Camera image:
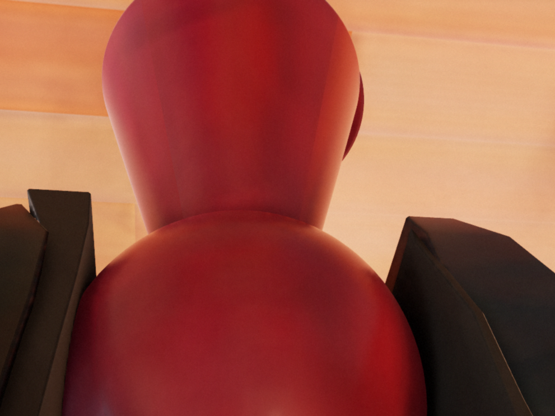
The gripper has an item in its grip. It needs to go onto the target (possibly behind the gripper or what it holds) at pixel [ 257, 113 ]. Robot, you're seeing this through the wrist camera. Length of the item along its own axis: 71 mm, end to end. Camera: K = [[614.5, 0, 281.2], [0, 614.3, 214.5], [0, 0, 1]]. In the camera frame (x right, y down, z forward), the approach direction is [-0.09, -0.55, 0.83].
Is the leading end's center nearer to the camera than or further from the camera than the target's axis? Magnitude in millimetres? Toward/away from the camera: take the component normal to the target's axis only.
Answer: nearer, 11.6 mm
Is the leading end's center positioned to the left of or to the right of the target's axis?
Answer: left
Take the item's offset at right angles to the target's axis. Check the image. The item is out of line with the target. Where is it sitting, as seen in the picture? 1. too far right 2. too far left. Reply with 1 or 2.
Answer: 2
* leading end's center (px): (233, 89)
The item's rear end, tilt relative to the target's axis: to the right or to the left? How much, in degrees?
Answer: left, 2°
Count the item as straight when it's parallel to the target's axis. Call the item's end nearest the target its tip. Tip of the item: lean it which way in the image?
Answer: Left
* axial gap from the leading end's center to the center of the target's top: 15.6 mm
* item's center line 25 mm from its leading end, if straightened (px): (238, 168)
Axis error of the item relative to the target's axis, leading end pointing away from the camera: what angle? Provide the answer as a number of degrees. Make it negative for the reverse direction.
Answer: -6
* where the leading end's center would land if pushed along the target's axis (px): (230, 55)
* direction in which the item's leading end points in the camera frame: [-0.07, -0.64, 0.77]
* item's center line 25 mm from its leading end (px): (235, 186)
